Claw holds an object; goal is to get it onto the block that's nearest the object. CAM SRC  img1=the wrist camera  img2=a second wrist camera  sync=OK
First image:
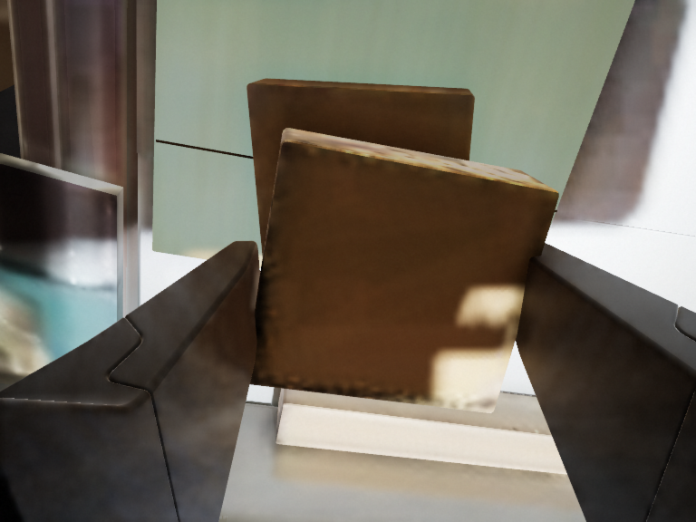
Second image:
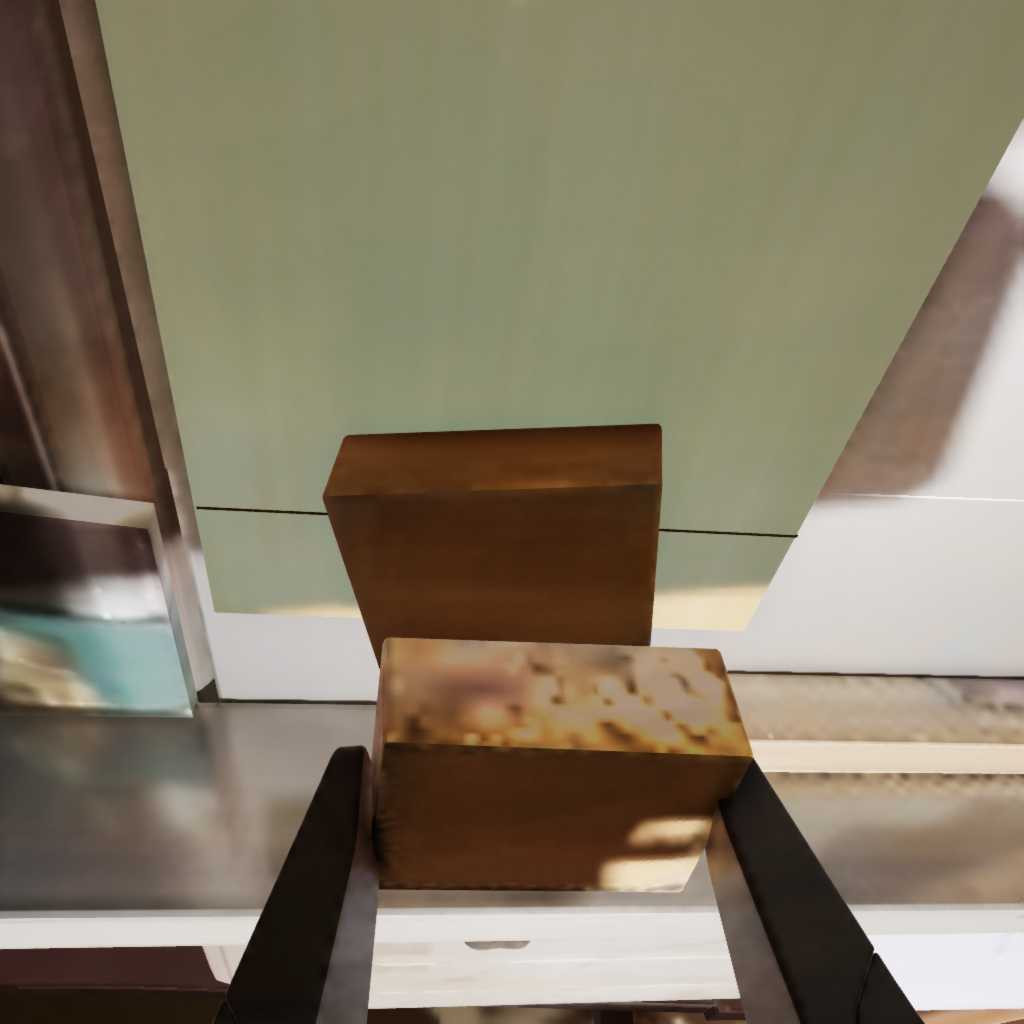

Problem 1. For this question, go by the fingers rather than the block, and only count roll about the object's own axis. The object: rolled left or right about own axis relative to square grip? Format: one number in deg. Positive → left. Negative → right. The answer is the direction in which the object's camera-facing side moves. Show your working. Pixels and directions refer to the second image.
Across its leading end, its midline runs from (369, 716) to (693, 730)
Square in the fingers, that would run from (371, 732) to (699, 714)
So it's rolled about 11° right
So: -11

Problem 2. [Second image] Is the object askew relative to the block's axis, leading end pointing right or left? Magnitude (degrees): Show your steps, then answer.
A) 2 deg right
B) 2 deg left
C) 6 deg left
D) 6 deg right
Leading end at (534, 723)
10 mm back along its center line: (537, 789)
If it were straight, that would be at (539, 789)
The difference has a component of 1.9 px left
At about 7.35 px/mm, that's 1.9 / 7.35 = 0.3 mm
Its tail end leans asin(0.3 / 10) = 2° that way, so its leading end points right
So: A

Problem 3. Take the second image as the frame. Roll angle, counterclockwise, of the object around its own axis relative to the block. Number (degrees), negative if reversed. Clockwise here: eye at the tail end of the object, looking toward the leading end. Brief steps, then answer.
Across its leading end, its midline runs from (369, 716) to (693, 730)
Matched to the block, that would run from (371, 732) to (699, 714)
So it's rolled about 12° clockwise
So: -12

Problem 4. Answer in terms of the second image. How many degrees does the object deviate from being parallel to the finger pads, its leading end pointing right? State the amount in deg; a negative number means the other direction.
2

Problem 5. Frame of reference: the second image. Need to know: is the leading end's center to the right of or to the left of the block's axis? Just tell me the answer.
right

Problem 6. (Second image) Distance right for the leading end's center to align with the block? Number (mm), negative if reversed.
-2.9

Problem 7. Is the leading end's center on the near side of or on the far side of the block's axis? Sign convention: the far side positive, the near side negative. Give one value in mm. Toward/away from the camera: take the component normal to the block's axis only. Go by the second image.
5.7

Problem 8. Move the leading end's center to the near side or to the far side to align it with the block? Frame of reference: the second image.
near side

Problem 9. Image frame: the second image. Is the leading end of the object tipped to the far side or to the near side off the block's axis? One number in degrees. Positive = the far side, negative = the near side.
0
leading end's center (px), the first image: (382, 259)
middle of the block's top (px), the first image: (362, 191)
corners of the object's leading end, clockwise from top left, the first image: (281, 123), (541, 172), (467, 374), (250, 340)
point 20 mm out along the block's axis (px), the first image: (368, 232)
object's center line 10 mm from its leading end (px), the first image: (385, 286)
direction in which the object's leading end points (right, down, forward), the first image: [-0.01, -0.48, 0.88]
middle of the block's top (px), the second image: (505, 584)
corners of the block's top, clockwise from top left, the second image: (318, 498), (666, 469), (652, 654), (378, 676)
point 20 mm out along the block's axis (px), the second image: (512, 702)
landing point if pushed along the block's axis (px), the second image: (525, 604)
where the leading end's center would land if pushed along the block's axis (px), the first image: (374, 215)

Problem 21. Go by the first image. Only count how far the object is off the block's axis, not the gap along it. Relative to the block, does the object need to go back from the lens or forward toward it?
Forward toward the lens, 6.1 mm.
